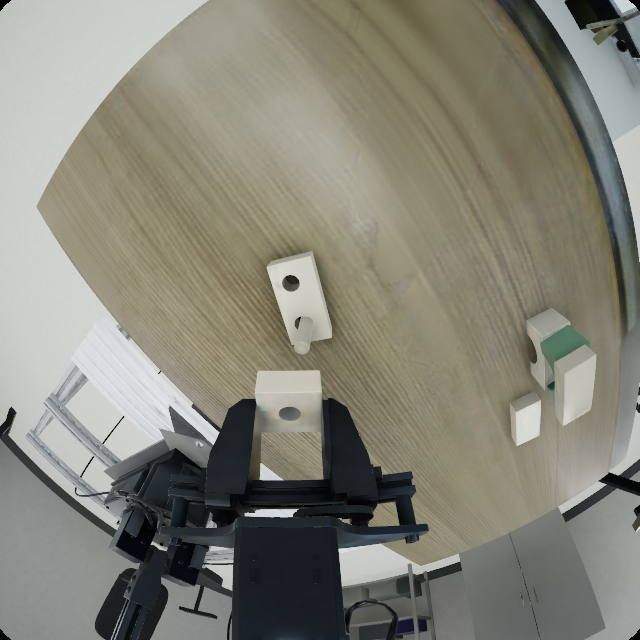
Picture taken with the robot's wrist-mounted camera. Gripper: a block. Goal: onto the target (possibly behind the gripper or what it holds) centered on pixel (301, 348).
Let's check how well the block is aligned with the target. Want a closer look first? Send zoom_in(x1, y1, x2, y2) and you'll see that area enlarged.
zoom_in(220, 320, 340, 440)
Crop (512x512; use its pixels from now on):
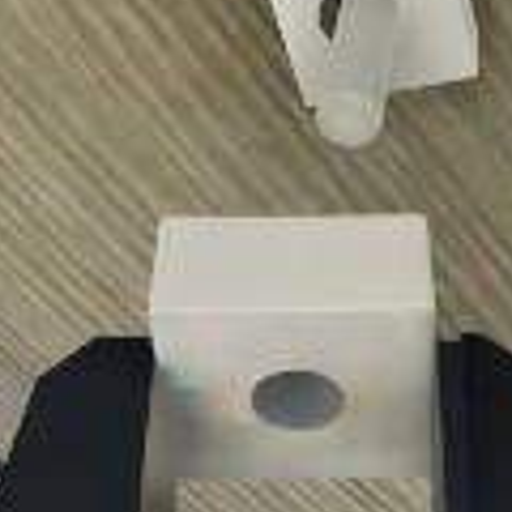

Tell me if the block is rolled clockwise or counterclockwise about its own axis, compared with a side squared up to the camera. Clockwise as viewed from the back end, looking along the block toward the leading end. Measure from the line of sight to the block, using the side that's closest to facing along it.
Counterclockwise

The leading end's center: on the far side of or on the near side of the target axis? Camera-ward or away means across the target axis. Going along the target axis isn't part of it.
Far side

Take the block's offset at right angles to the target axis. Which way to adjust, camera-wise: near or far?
Near.

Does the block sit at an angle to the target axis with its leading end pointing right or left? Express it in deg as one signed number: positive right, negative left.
-7

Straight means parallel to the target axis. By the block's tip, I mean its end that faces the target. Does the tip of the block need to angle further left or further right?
Further right

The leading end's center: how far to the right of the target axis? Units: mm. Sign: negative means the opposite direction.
-2

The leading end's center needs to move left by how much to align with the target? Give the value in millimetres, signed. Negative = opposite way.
-2

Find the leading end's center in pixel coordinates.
(298, 305)

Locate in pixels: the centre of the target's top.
(348, 121)

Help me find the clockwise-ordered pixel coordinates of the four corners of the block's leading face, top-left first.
(157, 214), (429, 209), (425, 383), (184, 387)

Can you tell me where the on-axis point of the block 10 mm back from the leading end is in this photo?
(297, 368)

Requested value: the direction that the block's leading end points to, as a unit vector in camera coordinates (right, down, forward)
[-0.06, -0.53, 0.85]

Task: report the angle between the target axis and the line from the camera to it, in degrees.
32

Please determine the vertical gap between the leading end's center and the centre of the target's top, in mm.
33

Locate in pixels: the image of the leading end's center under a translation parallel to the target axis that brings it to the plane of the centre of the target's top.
(329, 154)

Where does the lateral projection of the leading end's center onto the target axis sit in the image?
(321, 269)

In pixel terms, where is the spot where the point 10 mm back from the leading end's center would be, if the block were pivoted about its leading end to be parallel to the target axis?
(287, 361)
